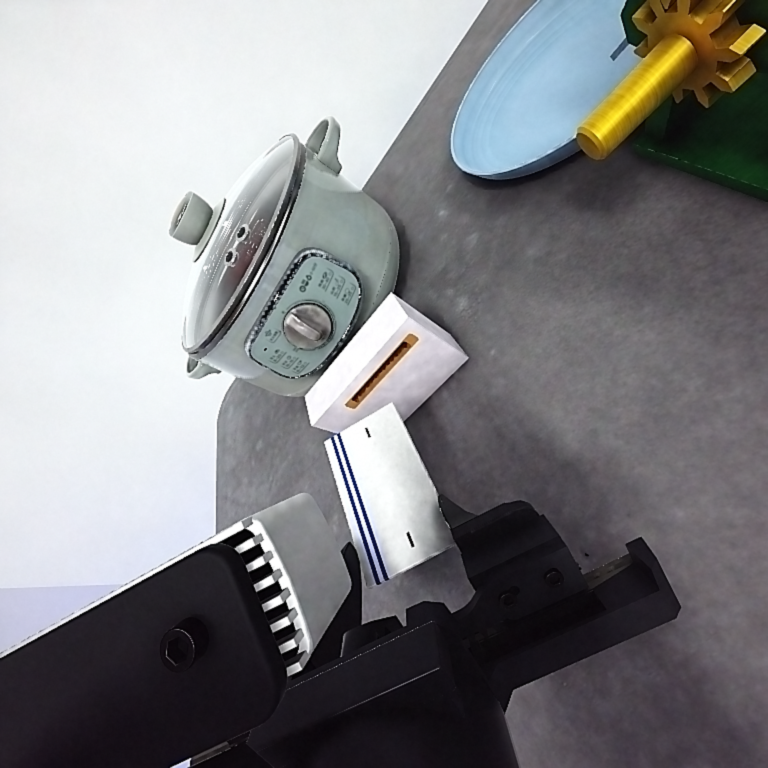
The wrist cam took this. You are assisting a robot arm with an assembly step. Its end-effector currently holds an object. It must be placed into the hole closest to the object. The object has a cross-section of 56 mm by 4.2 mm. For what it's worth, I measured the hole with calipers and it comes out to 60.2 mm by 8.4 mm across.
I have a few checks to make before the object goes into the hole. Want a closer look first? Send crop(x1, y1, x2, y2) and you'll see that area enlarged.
crop(160, 190, 520, 550)
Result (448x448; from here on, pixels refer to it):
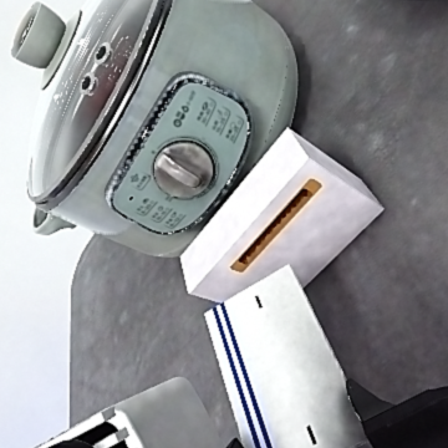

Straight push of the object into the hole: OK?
Not yet. Tilt the object's rear end 6 degrees closer to the camera, pivoting on its leading end. Turn it 21 degrees counterclockwise, as seen from its rear end. Shift the object 27.2 mm right and 13.7 mm closer to the camera. Then slide it straight in.

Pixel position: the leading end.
(247, 289)

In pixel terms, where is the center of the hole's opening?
(274, 228)

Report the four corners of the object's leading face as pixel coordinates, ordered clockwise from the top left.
(204, 312), (287, 263), (290, 266), (208, 314)

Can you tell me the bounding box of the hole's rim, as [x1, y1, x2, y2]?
[237, 187, 313, 265]

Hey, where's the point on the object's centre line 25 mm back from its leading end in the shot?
(261, 327)

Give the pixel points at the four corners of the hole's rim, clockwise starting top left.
(303, 187), (313, 193), (247, 265), (237, 261)

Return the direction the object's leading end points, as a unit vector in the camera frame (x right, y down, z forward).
[-0.35, -0.72, 0.61]

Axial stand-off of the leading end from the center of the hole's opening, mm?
22.8 mm

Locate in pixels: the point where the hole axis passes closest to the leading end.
(287, 255)

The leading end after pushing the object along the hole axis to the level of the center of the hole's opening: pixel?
(237, 261)

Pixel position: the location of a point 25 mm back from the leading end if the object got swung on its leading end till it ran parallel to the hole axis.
(260, 324)
